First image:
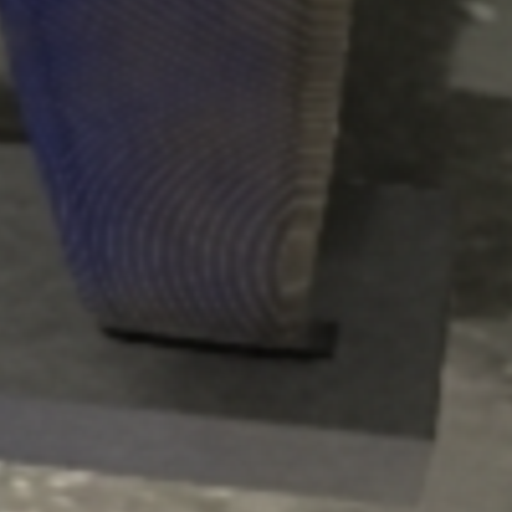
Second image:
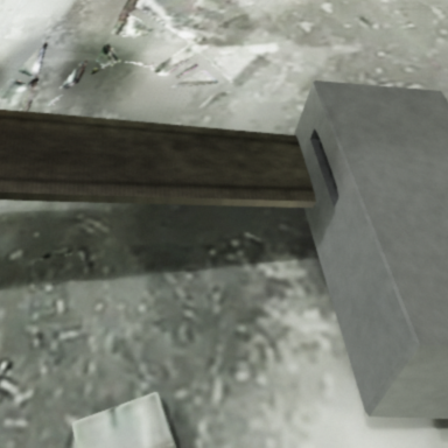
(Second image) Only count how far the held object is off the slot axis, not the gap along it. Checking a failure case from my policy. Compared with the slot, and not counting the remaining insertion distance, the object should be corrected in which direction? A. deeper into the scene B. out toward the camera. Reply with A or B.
A
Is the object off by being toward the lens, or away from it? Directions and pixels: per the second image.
Toward the lens, 1.6 mm.
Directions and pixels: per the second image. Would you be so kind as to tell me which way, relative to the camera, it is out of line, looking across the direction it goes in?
Toward the camera
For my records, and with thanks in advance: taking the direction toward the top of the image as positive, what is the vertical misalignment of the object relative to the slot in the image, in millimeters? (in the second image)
-1.1 mm
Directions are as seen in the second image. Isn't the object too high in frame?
No
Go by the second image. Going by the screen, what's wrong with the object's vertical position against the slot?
It's low
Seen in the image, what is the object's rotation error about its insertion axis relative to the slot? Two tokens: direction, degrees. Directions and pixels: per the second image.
clockwise 3
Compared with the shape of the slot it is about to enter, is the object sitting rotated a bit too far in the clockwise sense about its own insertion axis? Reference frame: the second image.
Yes
